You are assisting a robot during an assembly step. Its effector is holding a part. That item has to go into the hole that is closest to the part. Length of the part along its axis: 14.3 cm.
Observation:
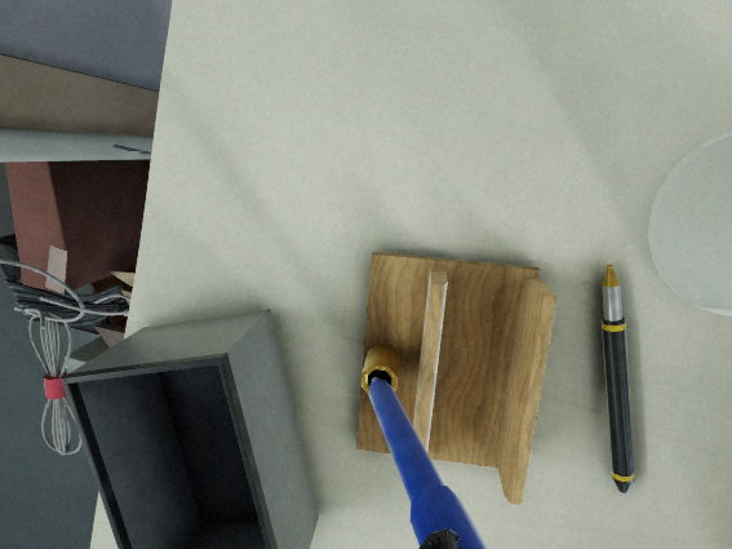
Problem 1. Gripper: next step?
Tilt the part's rear end 14 deg left and 8 deg farther from the camera, pivoting on its leading end. Shift the part 0.23 cm right and 0.28 cm farther from the camera. Then push it straight in.

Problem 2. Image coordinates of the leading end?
[374, 379]

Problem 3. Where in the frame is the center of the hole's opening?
[379, 381]

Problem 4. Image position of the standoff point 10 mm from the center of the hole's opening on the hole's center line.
[377, 391]

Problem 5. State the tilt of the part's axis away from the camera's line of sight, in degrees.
23

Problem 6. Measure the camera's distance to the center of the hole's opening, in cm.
23.8 cm

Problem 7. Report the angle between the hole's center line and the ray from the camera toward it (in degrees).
27

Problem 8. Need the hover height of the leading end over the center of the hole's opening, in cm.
0.39

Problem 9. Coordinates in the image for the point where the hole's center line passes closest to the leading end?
[378, 385]

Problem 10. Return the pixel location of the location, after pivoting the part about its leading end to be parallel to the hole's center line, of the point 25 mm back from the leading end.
[368, 405]

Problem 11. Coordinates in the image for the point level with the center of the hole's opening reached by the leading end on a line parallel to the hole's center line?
[375, 375]
